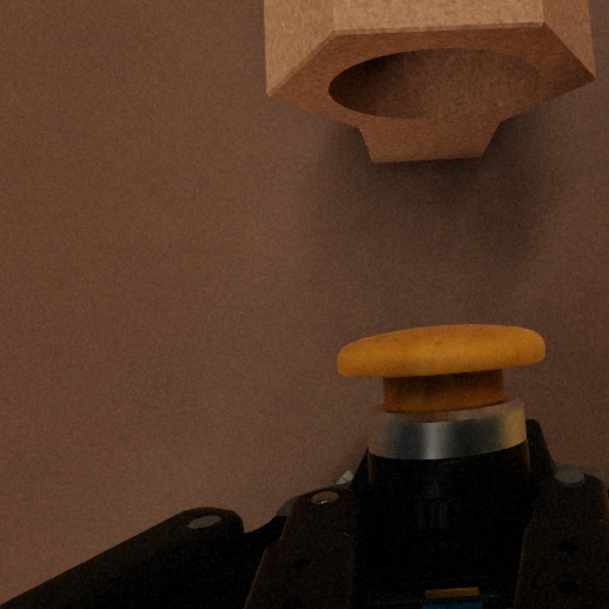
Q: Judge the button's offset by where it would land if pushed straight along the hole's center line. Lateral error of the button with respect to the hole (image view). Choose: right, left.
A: Left
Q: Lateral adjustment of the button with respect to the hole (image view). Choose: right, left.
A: Right
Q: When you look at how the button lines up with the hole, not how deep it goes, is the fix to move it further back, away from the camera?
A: Yes
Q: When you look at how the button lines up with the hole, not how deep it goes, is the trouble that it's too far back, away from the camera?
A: No
